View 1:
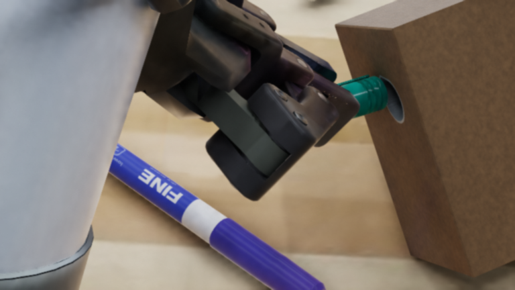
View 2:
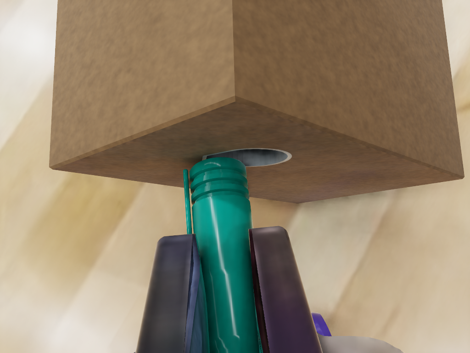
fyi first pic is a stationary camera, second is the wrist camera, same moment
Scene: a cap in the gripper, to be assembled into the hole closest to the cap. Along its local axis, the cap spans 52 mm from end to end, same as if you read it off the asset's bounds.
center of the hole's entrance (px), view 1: (391, 98)
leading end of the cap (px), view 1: (377, 90)
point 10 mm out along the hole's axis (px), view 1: (365, 108)
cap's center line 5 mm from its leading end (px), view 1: (366, 94)
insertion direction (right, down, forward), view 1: [0.90, -0.36, 0.26]
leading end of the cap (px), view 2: (214, 169)
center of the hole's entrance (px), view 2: (246, 158)
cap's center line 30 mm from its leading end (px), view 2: (229, 314)
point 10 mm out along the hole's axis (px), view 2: (248, 206)
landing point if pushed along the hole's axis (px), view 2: (213, 162)
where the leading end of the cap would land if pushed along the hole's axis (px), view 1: (381, 89)
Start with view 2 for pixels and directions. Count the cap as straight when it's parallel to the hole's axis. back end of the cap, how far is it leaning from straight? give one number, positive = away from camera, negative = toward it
-13°
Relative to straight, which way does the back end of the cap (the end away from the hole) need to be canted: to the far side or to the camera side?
Far side
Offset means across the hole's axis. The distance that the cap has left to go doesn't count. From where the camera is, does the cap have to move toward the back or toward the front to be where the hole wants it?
front
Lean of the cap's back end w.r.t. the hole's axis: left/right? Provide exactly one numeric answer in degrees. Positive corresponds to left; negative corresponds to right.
-5
